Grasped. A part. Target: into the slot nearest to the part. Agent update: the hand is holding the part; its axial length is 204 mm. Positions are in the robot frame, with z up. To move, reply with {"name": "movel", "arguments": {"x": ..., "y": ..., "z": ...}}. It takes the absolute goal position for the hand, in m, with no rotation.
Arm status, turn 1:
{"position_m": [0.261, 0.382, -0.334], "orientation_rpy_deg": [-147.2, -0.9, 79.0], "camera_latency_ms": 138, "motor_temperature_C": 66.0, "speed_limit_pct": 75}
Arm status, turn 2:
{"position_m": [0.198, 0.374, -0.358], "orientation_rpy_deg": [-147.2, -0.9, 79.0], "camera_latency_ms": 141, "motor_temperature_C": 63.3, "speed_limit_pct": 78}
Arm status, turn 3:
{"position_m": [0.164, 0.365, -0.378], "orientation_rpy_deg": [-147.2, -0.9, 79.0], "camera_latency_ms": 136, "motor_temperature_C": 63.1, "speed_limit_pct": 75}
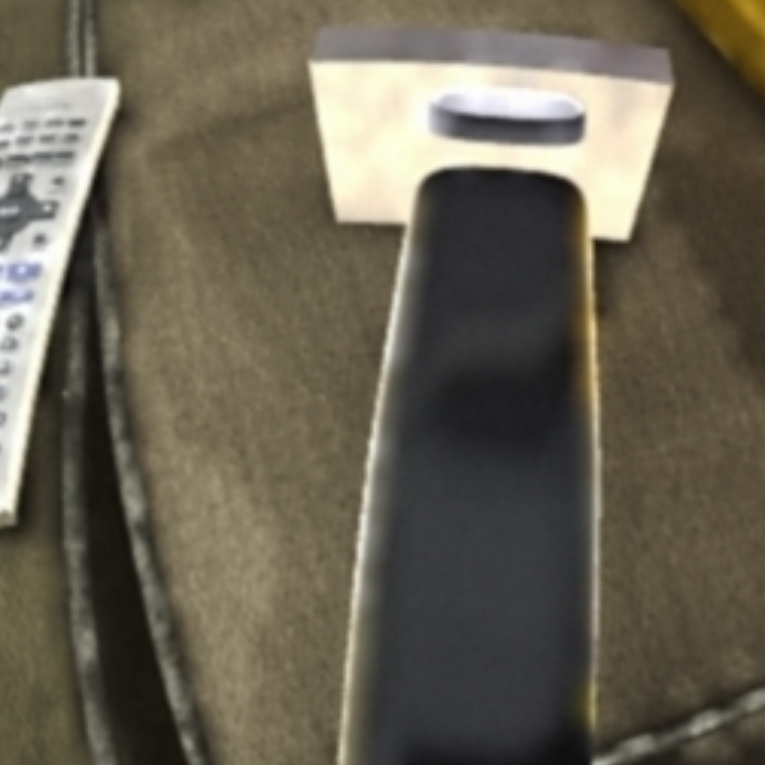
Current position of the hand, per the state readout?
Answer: [0.164, 0.365, -0.378]
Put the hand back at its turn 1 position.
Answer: {"name": "movel", "arguments": {"x": 0.261, "y": 0.382, "z": -0.334}}
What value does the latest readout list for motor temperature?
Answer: 63.1 C
